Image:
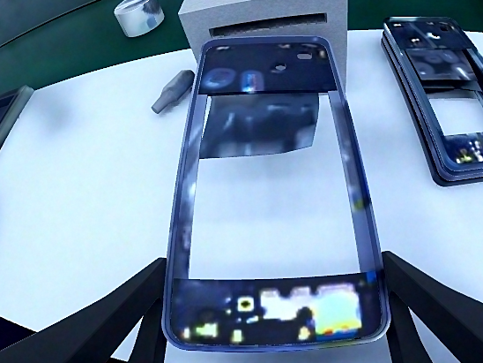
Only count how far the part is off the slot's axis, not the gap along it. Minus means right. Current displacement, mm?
1 mm
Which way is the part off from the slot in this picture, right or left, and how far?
Left, 1 mm
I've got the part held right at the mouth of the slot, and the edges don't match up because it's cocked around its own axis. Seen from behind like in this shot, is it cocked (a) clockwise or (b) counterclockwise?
a
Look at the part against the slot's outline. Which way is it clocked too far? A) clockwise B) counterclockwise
A
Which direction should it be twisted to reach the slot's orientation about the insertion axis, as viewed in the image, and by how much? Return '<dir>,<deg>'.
counterclockwise,8
